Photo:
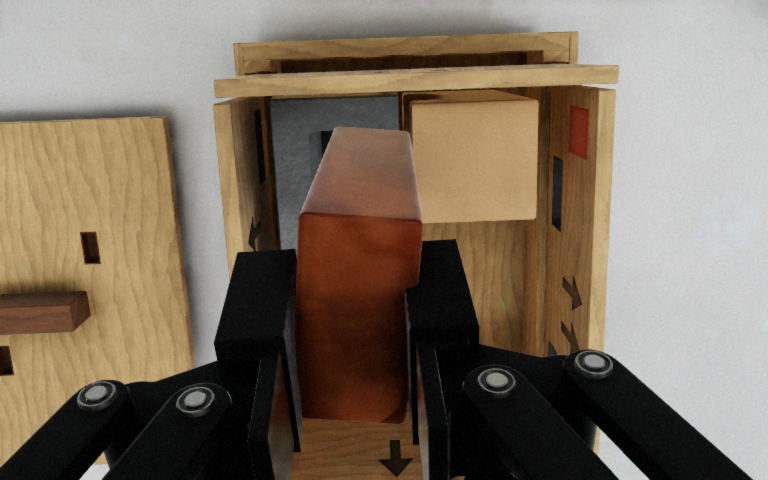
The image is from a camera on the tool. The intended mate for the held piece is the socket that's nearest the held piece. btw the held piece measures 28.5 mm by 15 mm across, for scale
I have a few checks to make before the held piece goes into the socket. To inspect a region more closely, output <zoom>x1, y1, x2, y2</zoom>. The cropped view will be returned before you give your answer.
<zoom>160, 10, 550, 400</zoom>
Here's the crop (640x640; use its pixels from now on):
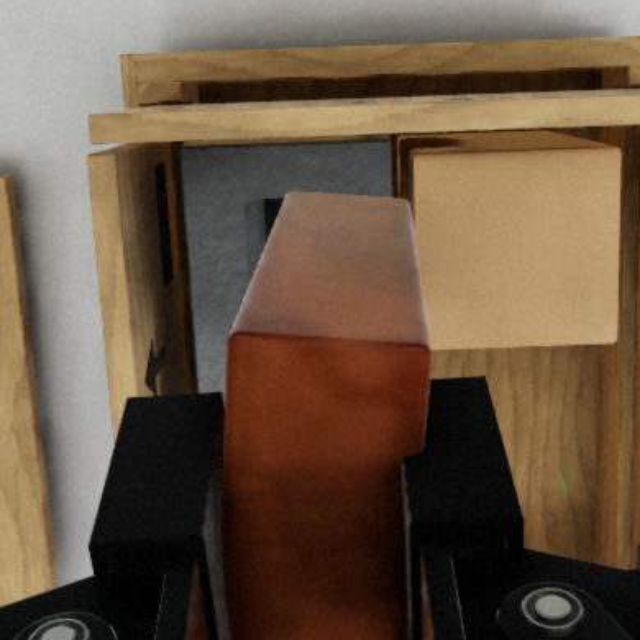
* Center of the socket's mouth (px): (304, 299)
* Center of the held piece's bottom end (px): (341, 307)
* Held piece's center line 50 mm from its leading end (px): (324, 472)
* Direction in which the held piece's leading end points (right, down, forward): [0.01, -0.33, 0.94]
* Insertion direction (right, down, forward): [-0.01, -0.25, 0.97]

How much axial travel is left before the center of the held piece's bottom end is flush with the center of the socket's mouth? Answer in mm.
Can't tell exactly from nearly end-on: probably 22 to 39 mm. A look from the side would settle it.
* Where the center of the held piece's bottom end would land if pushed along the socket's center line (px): (342, 274)
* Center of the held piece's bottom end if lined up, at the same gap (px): (296, 335)

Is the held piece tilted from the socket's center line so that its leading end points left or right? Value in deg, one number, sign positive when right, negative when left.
1

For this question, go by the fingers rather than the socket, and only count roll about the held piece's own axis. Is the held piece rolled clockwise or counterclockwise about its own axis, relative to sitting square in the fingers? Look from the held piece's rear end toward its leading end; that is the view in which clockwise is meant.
Clockwise

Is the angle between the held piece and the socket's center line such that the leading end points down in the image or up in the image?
Up

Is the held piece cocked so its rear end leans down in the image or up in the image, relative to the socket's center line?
Down

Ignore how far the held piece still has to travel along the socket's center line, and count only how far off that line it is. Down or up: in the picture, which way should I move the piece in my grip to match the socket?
down

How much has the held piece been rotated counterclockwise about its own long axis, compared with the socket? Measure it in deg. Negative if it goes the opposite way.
-6

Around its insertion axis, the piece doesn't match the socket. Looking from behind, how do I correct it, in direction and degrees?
Counter-clockwise by 6°

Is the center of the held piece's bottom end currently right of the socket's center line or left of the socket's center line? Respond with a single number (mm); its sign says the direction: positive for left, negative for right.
-5.6

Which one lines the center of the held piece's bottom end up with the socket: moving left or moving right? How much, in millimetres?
Left, 5.6 mm
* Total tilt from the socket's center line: 5 degrees
